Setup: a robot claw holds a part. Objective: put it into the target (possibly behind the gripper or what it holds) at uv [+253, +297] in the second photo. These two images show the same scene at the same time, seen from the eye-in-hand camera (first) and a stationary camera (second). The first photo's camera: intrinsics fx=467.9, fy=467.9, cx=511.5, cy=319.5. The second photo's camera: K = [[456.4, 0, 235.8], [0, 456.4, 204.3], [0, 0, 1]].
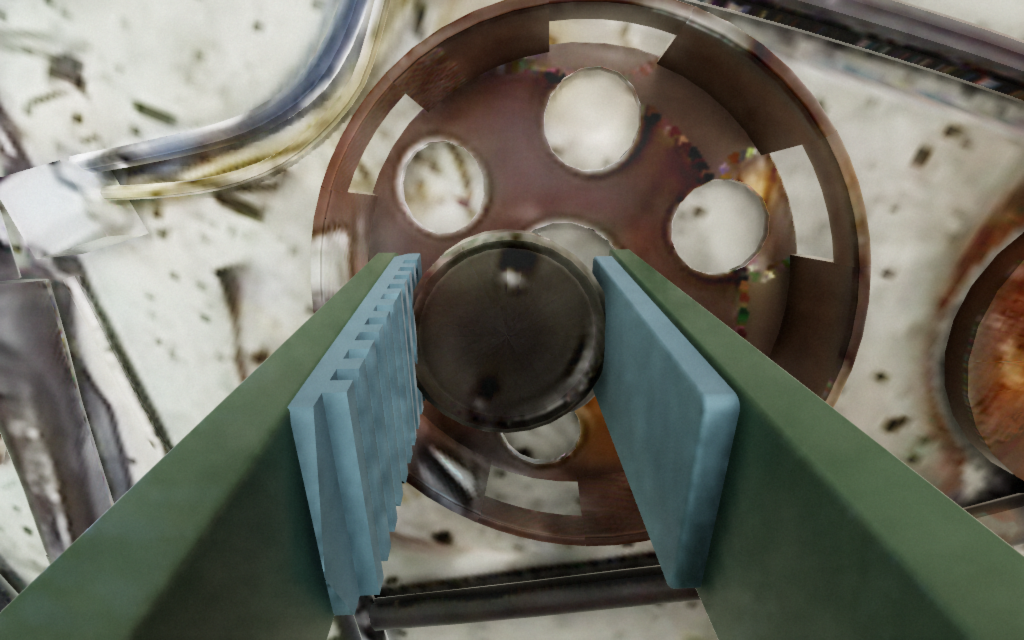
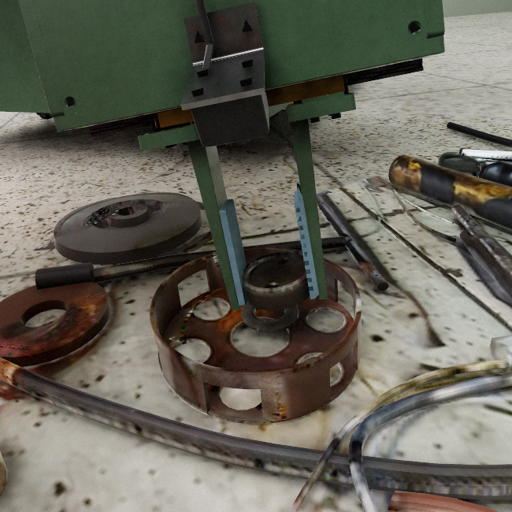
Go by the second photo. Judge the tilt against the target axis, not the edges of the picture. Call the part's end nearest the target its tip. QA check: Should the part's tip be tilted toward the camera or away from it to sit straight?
The tip should be tilted 2° away from the camera.
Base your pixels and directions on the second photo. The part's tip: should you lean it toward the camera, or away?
away
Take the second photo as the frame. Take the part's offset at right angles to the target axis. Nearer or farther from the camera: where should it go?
nearer
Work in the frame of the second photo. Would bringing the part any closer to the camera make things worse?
No
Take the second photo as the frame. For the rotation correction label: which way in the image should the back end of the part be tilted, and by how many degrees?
Right, 8°
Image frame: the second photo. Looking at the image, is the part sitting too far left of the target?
No
